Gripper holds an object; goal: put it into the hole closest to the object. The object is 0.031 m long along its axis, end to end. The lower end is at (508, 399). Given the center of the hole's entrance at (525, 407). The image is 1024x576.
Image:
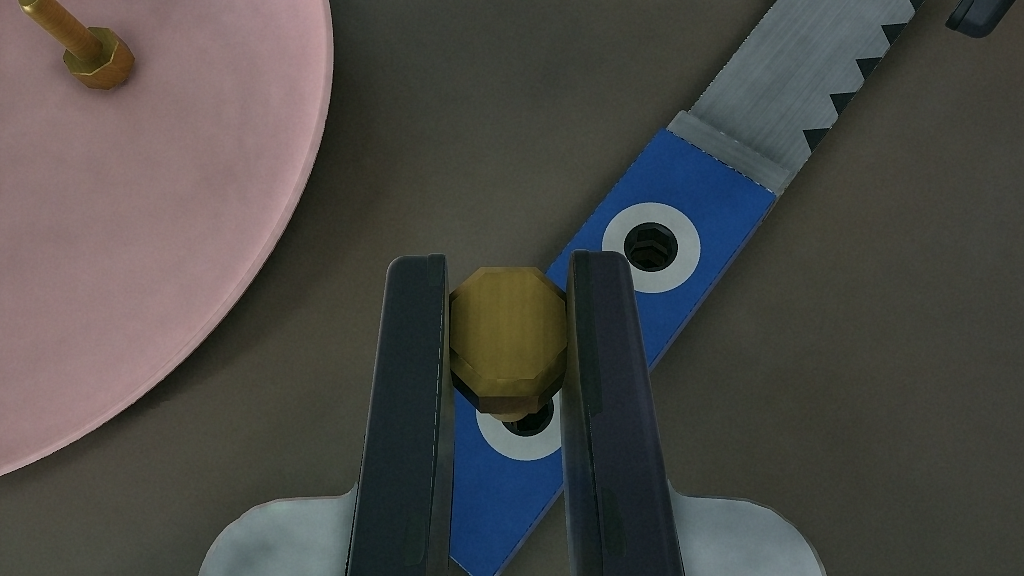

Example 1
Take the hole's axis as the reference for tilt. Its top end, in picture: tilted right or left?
right
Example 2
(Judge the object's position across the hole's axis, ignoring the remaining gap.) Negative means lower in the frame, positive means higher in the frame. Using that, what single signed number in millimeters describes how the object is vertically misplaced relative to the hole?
-3.0 mm
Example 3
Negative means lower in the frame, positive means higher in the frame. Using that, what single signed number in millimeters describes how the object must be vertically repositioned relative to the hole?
+3.0 mm
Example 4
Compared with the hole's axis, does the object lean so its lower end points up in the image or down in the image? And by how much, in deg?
down, 8°
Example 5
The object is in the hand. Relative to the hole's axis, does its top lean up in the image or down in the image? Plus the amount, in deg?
up, 8°
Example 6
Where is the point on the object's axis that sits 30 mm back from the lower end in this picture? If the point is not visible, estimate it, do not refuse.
(508, 326)
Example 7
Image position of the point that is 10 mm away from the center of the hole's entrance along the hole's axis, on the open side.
(520, 401)
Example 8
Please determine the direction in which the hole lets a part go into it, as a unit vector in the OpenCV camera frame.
[0.12, 0.29, 0.95]
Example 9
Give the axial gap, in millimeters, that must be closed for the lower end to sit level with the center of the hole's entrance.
Unclear from nearly end-on: about 33 to 48 mm. A look from the side would settle it.
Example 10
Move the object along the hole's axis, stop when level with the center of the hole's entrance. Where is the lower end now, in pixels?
(530, 422)
